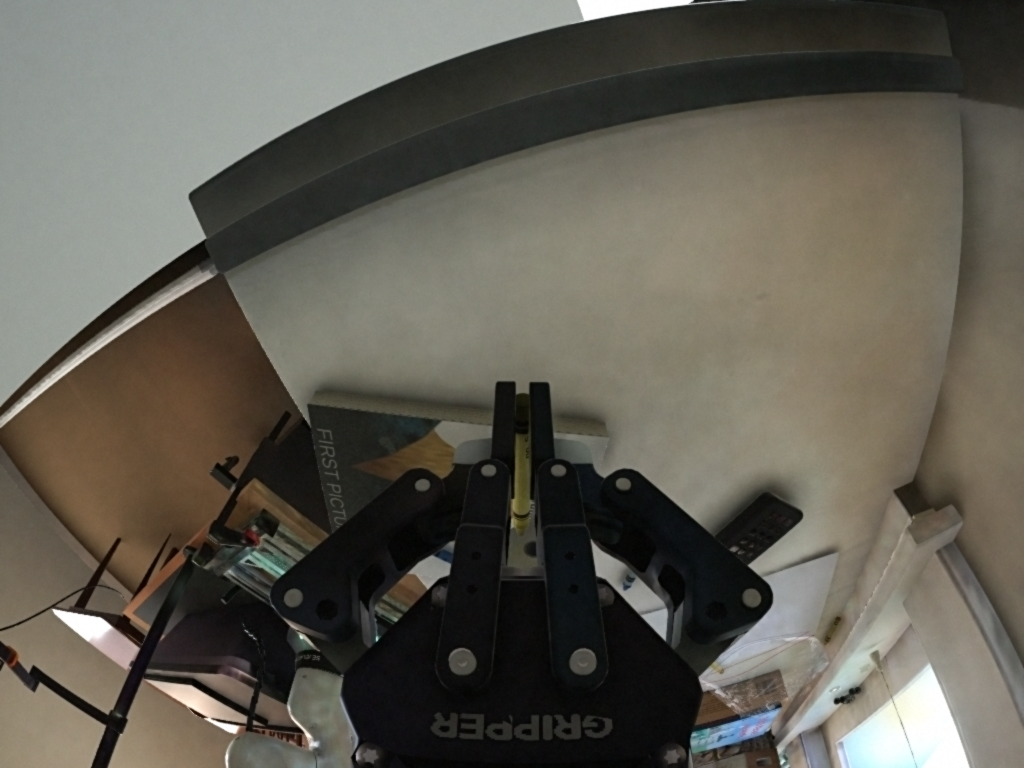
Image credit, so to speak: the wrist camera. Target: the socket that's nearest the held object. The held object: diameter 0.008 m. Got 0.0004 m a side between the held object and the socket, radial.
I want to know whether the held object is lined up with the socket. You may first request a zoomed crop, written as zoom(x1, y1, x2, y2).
zoom(470, 490, 570, 590)
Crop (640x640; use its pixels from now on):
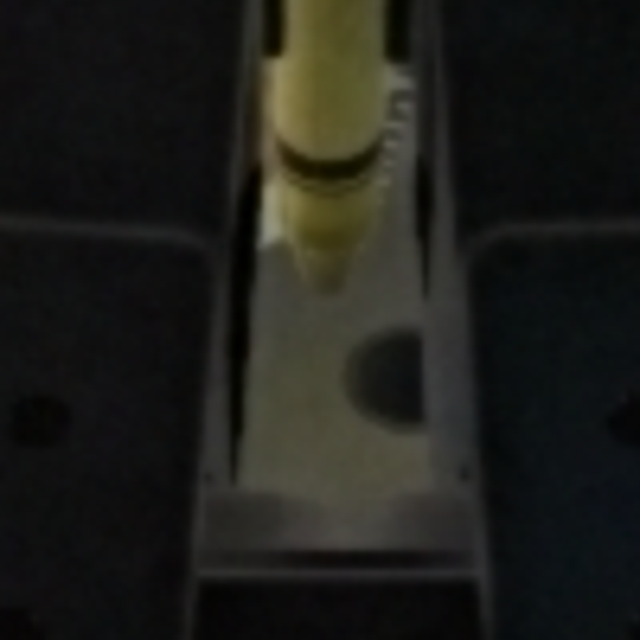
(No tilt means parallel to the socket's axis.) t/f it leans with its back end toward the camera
true
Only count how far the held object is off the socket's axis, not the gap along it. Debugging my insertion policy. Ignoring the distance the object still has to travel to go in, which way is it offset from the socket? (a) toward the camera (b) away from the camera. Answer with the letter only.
b
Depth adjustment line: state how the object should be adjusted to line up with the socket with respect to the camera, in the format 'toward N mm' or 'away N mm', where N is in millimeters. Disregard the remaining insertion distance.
toward 6.9 mm
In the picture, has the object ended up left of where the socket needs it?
Yes
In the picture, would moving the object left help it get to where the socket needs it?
No
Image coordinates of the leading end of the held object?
(326, 284)
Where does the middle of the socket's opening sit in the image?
(412, 378)
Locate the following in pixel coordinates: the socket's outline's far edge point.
(413, 334)
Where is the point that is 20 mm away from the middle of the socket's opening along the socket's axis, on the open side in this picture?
(421, 214)
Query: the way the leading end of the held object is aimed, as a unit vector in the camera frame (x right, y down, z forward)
[0.01, 0.77, 0.63]
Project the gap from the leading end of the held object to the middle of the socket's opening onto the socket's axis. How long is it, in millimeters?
3.0 mm
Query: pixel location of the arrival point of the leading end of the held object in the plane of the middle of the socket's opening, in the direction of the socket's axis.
(325, 308)
